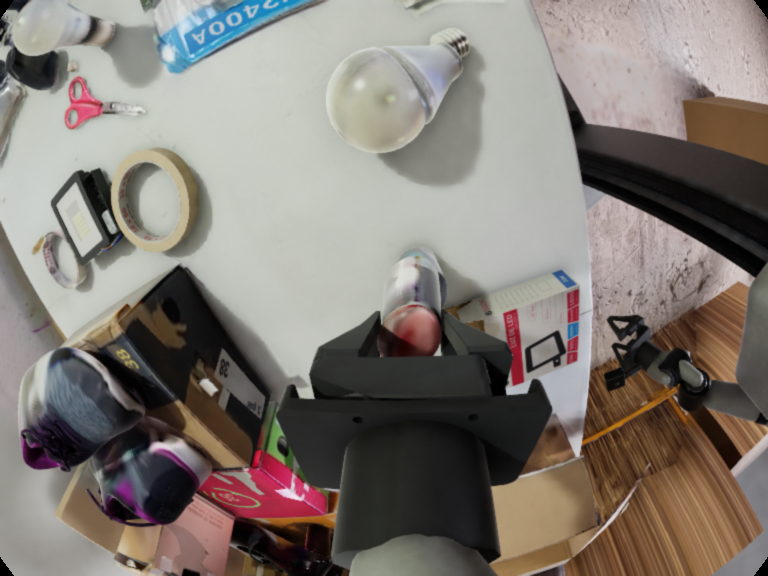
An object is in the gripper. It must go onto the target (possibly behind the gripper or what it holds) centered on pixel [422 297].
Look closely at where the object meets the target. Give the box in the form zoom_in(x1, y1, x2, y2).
zoom_in(310, 220, 480, 390)
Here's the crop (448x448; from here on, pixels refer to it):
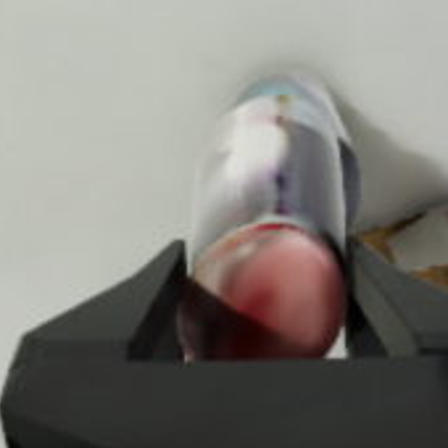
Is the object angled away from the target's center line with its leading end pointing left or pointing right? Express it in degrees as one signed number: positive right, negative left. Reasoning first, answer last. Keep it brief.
Leading end at (267, 174)
50 mm back along its center line: (267, 273)
If it were straight, that would be at (289, 277)
The difference has a component of 20.2 px left
At about 4.29 px/mm, that's 20.2 / 4.29 = 4.7 mm
Its rear end leans asin(4.7 / 50) = 5° that way, so its leading end points right
Final answer: 5
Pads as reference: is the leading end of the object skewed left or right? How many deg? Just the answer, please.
2° right
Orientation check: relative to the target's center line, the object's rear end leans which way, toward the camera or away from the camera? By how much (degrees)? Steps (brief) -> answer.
If it were straight, the object would be seen about 29° from end-on
It's seen about 27° from end-on
Its rear end leans 29 - 27 = 2° toward the camera, so its leading end points away from the camera
Final answer: 2° toward
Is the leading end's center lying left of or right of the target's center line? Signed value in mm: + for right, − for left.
-6.1
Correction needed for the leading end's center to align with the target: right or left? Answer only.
right
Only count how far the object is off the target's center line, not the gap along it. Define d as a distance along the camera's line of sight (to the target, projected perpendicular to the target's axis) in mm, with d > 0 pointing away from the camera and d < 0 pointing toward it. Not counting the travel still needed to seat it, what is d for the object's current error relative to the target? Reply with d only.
-14.0
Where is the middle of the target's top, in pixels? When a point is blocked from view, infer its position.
(296, 204)
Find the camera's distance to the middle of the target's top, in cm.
25.1 cm
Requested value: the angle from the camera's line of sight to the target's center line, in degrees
32
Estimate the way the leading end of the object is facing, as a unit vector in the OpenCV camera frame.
[0.07, -0.46, 0.88]
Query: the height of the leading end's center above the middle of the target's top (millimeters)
3.0
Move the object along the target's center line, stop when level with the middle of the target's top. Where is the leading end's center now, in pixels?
(266, 169)
